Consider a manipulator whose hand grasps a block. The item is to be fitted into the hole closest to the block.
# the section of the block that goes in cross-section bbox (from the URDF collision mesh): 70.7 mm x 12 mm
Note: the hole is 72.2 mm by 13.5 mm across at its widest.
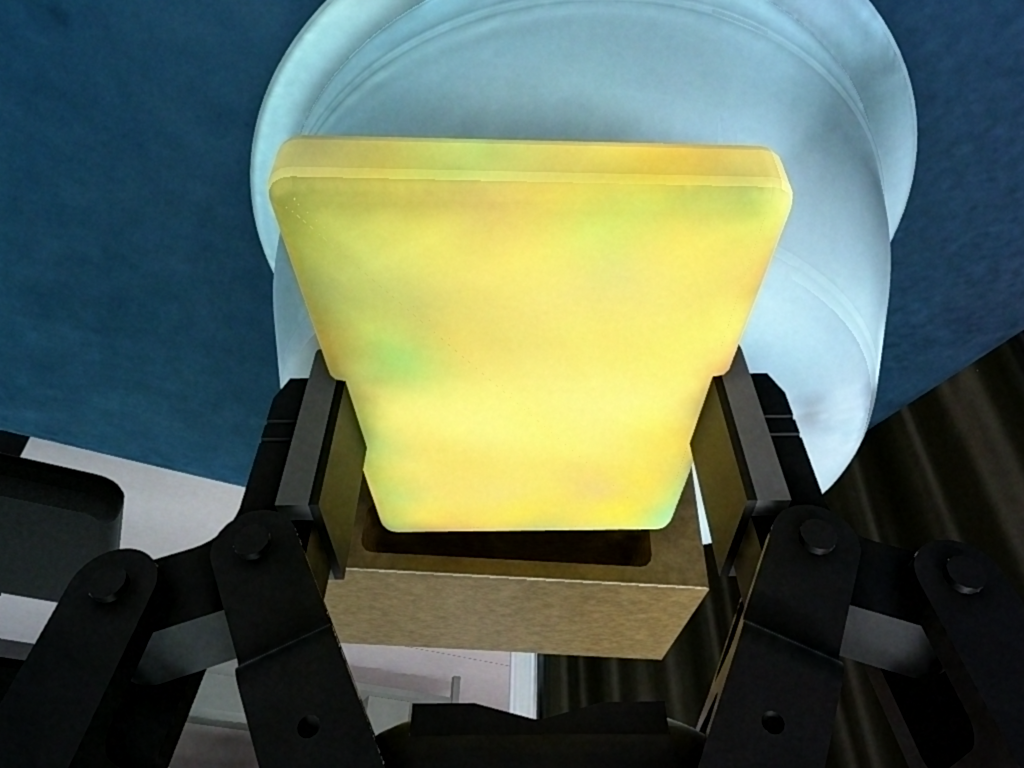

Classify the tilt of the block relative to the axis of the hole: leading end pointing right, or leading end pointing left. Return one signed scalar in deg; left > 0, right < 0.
-3

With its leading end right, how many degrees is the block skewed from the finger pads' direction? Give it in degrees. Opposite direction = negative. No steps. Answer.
-1

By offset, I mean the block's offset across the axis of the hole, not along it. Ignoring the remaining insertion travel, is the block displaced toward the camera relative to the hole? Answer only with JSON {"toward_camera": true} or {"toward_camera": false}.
{"toward_camera": false}

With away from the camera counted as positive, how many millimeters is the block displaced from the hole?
4 mm

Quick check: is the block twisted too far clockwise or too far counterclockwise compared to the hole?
counterclockwise

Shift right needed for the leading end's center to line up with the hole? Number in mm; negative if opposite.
-4

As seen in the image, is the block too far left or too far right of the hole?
Too far right

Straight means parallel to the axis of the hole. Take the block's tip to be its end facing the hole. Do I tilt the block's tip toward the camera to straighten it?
Yes.

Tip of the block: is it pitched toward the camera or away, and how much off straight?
Away, 2°
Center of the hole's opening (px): (507, 534)
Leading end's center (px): (525, 512)
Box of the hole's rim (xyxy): [359, 502, 653, 567]
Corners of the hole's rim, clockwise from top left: (367, 502), (648, 518), (653, 567), (359, 551)
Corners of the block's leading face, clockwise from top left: (390, 493), (659, 491), (664, 532), (385, 534)
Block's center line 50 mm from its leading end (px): (528, 395)
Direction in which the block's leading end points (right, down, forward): [0.00, 0.60, 0.80]
